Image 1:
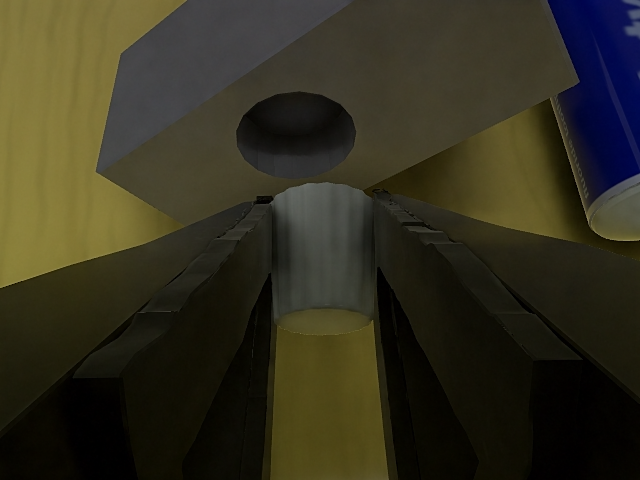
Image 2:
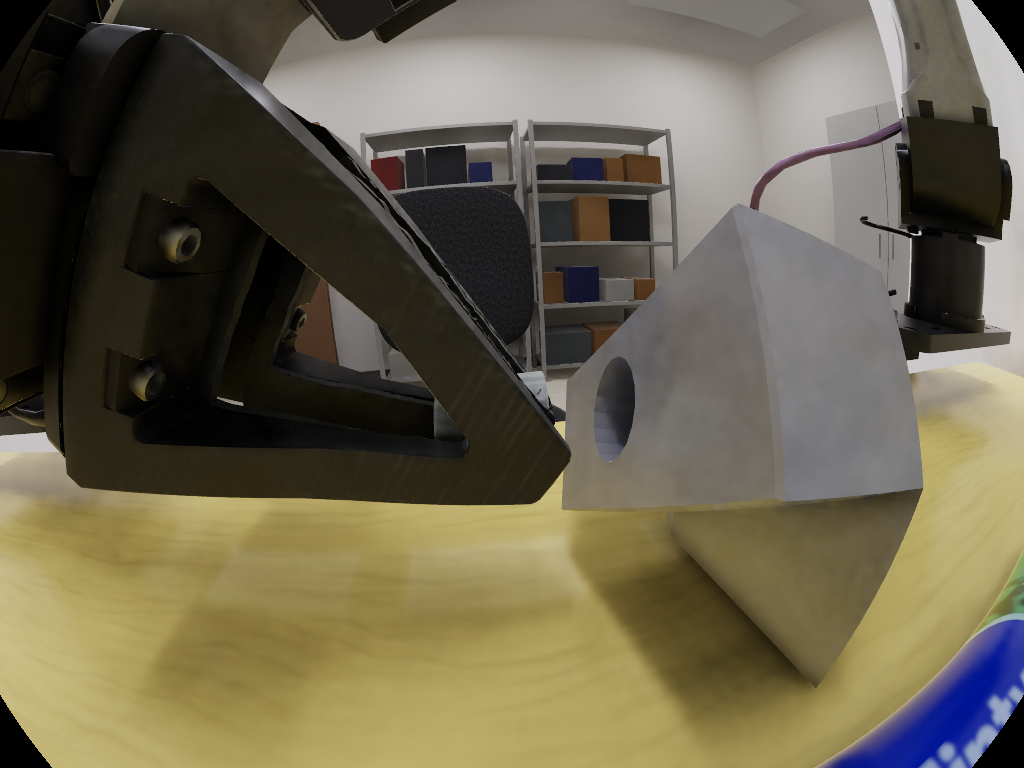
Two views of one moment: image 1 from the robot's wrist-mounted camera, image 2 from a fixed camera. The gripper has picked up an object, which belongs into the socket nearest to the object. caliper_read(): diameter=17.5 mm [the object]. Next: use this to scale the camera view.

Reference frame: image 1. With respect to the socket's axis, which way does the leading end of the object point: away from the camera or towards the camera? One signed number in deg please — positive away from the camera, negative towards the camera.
-10

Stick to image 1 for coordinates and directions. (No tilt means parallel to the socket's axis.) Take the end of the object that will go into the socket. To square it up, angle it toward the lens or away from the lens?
Away from the lens

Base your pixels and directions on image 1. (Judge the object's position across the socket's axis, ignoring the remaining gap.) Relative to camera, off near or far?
Far

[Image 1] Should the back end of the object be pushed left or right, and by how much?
Right, 4°

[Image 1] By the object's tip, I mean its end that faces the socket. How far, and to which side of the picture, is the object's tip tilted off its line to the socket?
4° to the right

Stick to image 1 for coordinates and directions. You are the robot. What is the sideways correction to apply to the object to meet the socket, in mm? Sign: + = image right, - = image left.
-3.3 mm
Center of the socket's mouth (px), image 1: (296, 139)
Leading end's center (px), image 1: (321, 208)
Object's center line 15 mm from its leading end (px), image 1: (323, 295)
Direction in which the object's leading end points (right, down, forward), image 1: [-0.01, -0.91, 0.42]
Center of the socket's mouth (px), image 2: (612, 409)
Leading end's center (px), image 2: (545, 419)
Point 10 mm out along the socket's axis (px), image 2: (563, 403)
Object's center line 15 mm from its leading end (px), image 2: (462, 422)
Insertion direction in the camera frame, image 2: [0.98, 0.11, 0.14]
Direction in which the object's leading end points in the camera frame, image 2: [1.00, -0.04, 0.03]
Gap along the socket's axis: 0.0138 m
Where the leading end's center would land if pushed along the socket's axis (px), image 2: (615, 425)
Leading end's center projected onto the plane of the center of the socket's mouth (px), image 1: (316, 146)
